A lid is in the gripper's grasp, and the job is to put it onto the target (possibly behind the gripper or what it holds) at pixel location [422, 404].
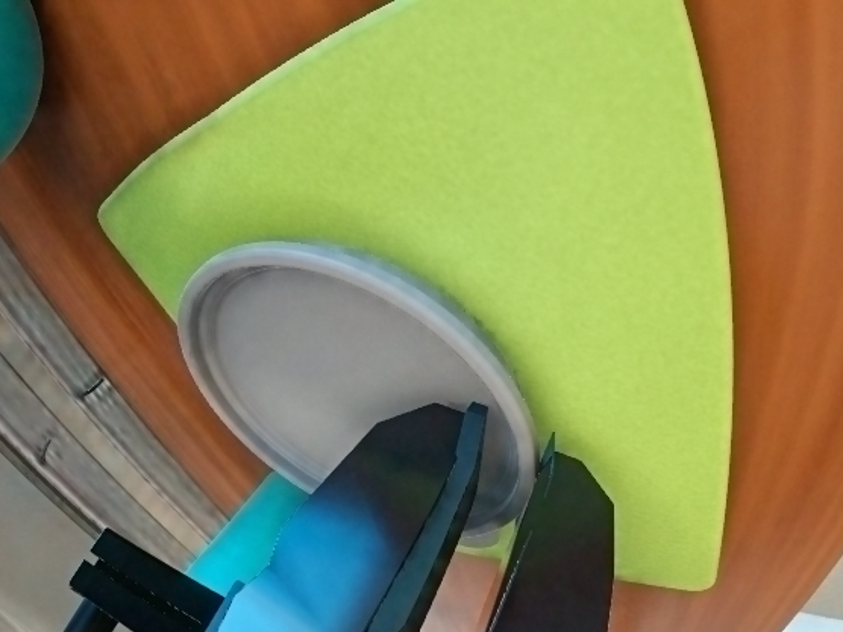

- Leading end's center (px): [357, 394]
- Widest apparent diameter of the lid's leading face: 359 px
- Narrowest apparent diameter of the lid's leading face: 207 px
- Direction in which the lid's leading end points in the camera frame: [0.44, -0.74, 0.51]
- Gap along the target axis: 0.0022 m
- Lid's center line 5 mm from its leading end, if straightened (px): [342, 416]
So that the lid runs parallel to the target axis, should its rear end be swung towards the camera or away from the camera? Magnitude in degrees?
Away, 1°
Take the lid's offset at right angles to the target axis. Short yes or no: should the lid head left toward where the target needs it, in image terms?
No
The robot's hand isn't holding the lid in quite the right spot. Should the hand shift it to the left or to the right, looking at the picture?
It should shift it to the right.
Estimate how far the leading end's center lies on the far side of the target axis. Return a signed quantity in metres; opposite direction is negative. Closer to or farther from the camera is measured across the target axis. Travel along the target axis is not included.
0.0044
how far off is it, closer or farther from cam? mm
farther, 4.4 mm
